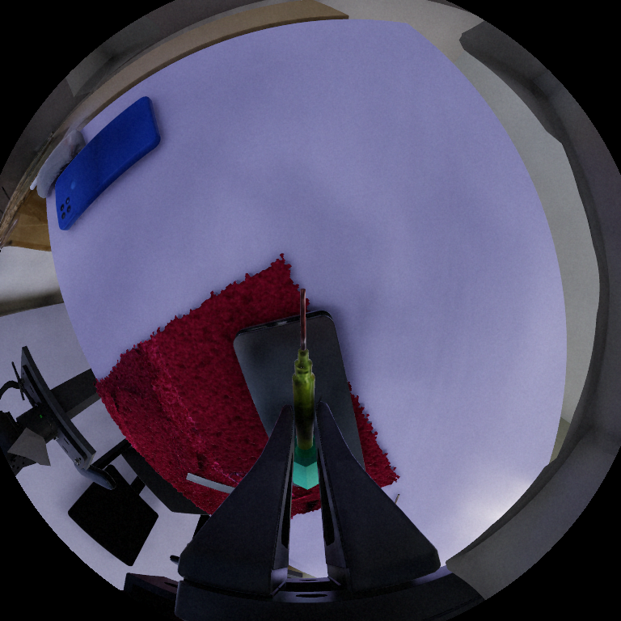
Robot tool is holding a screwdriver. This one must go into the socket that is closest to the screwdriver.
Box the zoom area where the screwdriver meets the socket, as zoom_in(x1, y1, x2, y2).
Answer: zoom_in(250, 380, 350, 480)
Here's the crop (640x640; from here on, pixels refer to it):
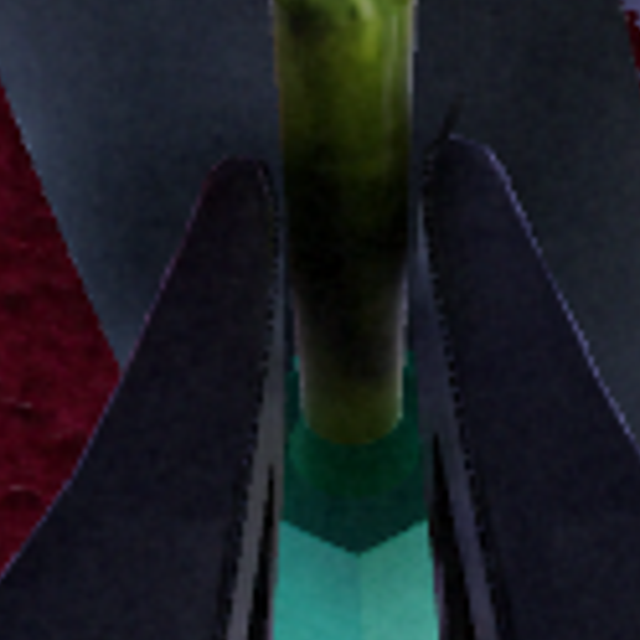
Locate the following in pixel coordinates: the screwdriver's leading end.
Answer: (351, 409)
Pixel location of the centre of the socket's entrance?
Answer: (354, 444)
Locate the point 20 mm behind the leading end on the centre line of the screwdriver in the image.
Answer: (348, 261)
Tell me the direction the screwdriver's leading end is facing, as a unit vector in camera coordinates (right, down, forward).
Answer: [0.00, 0.91, 0.41]
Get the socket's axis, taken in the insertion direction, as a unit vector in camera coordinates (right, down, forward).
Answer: [0.01, 0.86, 0.50]
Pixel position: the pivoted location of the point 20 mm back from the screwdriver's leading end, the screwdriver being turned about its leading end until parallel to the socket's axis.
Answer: (343, 285)
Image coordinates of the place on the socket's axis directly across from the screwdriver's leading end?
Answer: (354, 433)
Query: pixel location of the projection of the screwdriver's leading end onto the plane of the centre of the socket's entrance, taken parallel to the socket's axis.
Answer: (352, 421)
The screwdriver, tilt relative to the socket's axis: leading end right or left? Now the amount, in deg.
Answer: 1° left
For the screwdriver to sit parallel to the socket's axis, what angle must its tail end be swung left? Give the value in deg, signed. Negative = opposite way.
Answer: +1
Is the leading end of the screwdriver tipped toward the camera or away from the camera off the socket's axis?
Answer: toward
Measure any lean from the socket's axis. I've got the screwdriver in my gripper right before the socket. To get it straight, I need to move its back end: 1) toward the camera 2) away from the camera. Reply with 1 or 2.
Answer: 1
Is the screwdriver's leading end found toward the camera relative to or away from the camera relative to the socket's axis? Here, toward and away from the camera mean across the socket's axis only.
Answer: away
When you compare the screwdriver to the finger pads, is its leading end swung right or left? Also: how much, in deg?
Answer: 1° right
